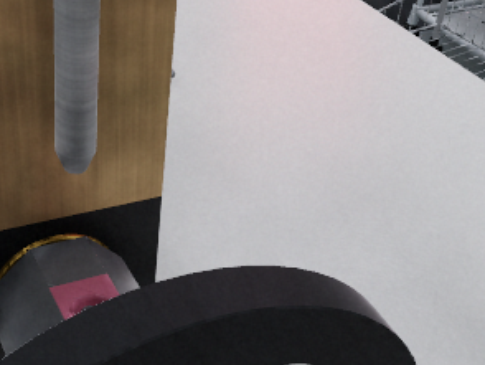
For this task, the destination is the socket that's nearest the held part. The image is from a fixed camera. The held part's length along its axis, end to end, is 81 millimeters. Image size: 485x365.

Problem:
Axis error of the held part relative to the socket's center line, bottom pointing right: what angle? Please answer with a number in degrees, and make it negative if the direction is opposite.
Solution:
0
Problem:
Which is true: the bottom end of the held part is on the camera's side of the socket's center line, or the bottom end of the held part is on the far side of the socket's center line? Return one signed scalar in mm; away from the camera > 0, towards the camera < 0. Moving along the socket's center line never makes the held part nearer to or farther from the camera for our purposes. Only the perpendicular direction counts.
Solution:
-2
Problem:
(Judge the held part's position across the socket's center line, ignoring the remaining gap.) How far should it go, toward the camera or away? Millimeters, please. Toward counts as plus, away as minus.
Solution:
-2 mm
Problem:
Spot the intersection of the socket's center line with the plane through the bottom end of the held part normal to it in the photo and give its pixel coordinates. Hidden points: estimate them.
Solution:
x=97, y=161
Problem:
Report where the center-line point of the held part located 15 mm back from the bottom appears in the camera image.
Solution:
x=76, y=81
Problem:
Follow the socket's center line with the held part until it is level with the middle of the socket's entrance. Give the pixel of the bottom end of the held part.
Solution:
x=75, y=318
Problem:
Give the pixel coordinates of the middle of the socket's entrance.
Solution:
x=94, y=310
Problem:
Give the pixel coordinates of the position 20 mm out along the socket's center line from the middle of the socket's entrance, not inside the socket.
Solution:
x=96, y=219
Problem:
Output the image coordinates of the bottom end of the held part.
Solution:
x=75, y=168
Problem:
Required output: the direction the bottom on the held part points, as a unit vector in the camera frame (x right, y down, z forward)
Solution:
[-0.09, 0.76, 0.64]
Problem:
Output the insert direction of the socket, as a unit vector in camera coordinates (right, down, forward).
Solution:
[-0.09, 0.77, 0.64]
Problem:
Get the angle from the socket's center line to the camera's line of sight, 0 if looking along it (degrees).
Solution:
46
